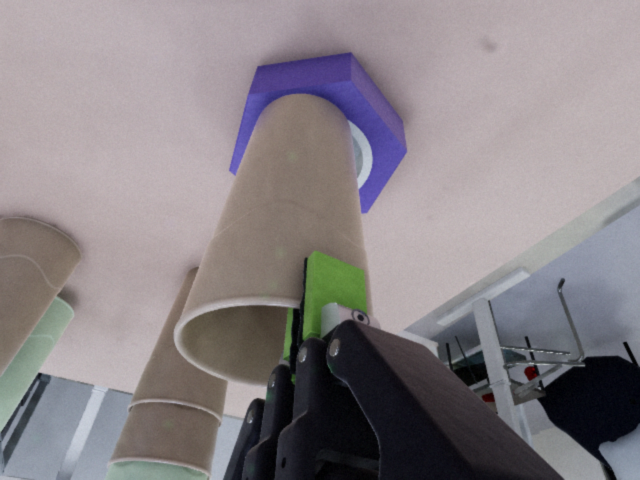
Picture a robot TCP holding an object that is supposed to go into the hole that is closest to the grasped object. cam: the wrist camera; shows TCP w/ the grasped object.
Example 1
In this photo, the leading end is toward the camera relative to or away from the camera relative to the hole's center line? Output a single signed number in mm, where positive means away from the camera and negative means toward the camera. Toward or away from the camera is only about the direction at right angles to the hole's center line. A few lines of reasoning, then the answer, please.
Leading end at (303, 136), hole at (314, 161)
Gap along the axis ≈ 1.2 mm
Pushed straight in, it lands at (304, 135)
Its miss has a component of 25.1 px toward the camera
Scale that way ≈ 1.15 px/mm
Offset = 25.1 / 1.15 = 21.8 mm
=> -21.8
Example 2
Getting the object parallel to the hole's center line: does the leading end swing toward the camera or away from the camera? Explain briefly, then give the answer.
If it were straight, the object would be seen about 34° from end-on
It's seen about 36° from end-on
Its tail end leans 36 - 34 = 2° away from the camera, so its leading end points toward the camera
=> Away
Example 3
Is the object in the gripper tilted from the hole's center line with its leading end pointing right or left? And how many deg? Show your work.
Leading end at (303, 136)
50 mm back along its center line: (297, 185)
If it were straight, that would be at (297, 183)
The difference has a component of 0.4 px right
At about 1.63 px/mm, that's 0.4 / 1.63 = 0.2 mm
Its tail end leans asin(0.2 / 50) = 0° that way
=> 0 deg
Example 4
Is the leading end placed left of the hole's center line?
Yes
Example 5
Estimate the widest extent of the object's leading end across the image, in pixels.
96 px
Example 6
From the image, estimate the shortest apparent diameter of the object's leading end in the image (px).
79 px
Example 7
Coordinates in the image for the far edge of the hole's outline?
(310, 197)
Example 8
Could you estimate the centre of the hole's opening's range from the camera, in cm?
30.3 cm
